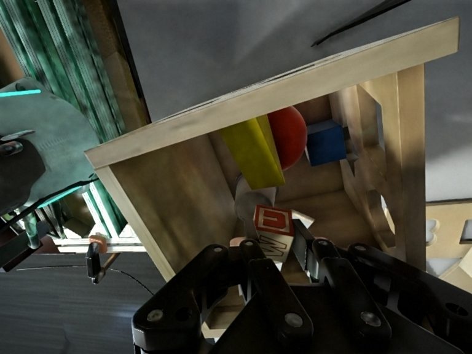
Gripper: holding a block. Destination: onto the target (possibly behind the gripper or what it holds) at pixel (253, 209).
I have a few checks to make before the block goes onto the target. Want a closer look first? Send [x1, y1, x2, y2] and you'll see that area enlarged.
[210, 150, 340, 280]
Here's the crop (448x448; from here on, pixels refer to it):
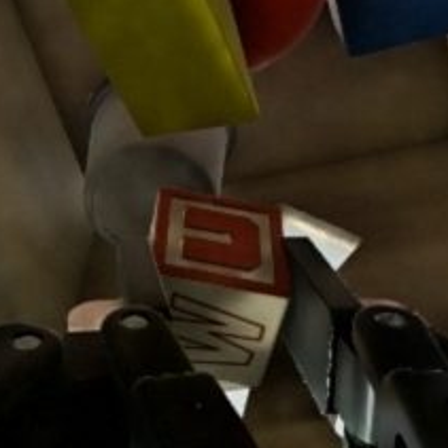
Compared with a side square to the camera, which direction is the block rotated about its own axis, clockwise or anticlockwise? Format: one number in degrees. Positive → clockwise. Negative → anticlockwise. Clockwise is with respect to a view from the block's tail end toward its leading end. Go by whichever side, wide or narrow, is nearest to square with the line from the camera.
10
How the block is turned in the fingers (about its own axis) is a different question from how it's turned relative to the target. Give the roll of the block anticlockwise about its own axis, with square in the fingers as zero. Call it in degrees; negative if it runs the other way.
-5
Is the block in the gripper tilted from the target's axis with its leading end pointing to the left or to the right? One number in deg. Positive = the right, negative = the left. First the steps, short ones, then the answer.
Leading end at (208, 241)
20 mm back along its center line: (207, 299)
If it were straight, that would be at (208, 293)
The difference has a component of 0.2 px to the left
At about 4.42 px/mm, that's 0.2 / 4.42 = 0.0 mm
Its tail end leans asin(0.0 / 20) = 0° that way
Final answer: 0
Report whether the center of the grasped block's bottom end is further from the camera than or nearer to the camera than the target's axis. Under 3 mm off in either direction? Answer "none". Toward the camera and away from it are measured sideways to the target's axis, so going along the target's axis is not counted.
none
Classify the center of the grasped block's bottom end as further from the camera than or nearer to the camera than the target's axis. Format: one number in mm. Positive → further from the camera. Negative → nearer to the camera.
-0.9
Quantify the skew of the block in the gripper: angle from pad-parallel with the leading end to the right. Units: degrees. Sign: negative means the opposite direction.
10
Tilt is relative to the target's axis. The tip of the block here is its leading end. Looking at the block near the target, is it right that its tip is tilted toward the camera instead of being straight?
Yes
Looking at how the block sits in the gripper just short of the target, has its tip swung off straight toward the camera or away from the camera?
Its tip has swung 5° toward the camera.
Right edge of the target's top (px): (218, 210)
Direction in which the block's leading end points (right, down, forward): [0.15, -0.50, 0.85]
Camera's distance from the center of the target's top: 20.7 cm
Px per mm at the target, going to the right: 3.6
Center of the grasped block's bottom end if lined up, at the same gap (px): (144, 237)
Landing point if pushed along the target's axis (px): (209, 206)
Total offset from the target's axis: 16.3 mm
